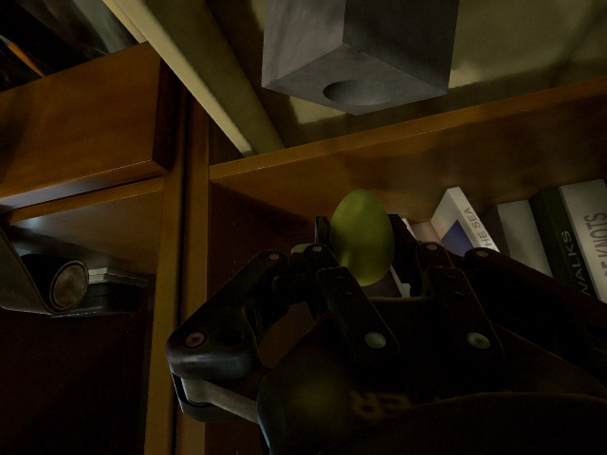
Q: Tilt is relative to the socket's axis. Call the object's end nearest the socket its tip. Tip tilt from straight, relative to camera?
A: 19° away from the camera.
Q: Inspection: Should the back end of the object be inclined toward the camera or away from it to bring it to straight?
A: The back end should be inclined 19° away from the camera.
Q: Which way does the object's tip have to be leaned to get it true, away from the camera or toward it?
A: Toward
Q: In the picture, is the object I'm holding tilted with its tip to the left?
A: Yes
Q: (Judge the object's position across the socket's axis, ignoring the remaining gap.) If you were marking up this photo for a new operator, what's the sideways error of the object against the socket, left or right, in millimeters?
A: Right, 6 mm
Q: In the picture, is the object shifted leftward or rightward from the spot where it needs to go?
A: It's shifted rightward.
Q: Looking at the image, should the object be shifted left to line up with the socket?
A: Yes
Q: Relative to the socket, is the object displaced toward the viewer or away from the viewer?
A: Away from the viewer
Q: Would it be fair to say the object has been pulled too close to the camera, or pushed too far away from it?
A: pushed
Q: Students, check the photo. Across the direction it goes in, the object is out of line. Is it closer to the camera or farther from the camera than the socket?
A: Farther
